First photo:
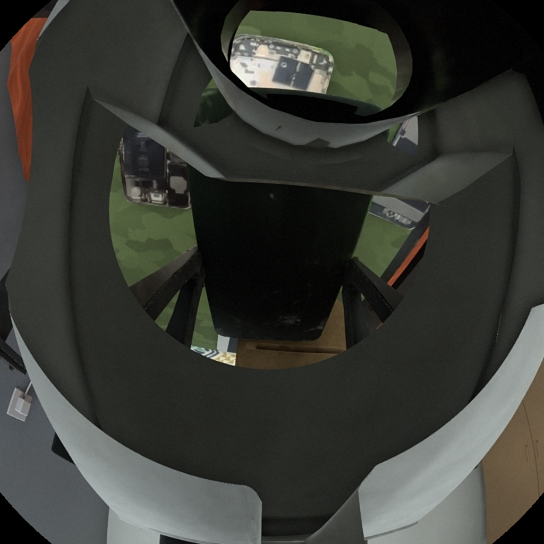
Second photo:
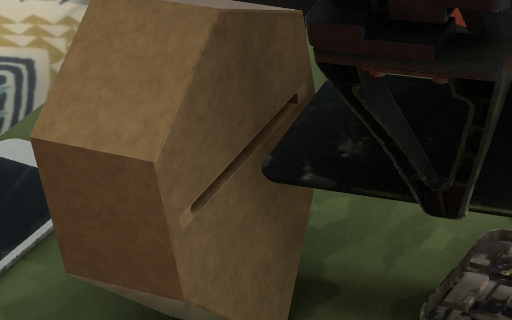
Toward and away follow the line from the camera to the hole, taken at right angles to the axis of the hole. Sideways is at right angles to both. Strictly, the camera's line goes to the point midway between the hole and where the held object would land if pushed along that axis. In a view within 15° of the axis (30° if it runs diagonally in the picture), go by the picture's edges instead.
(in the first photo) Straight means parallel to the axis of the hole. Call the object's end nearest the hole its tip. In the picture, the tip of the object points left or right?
right
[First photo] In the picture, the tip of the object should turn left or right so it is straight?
left
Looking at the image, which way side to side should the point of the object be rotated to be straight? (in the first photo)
Left
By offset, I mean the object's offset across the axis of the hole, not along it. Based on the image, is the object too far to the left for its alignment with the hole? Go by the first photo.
Yes
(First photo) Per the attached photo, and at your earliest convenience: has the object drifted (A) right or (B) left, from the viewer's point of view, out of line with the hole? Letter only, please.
B
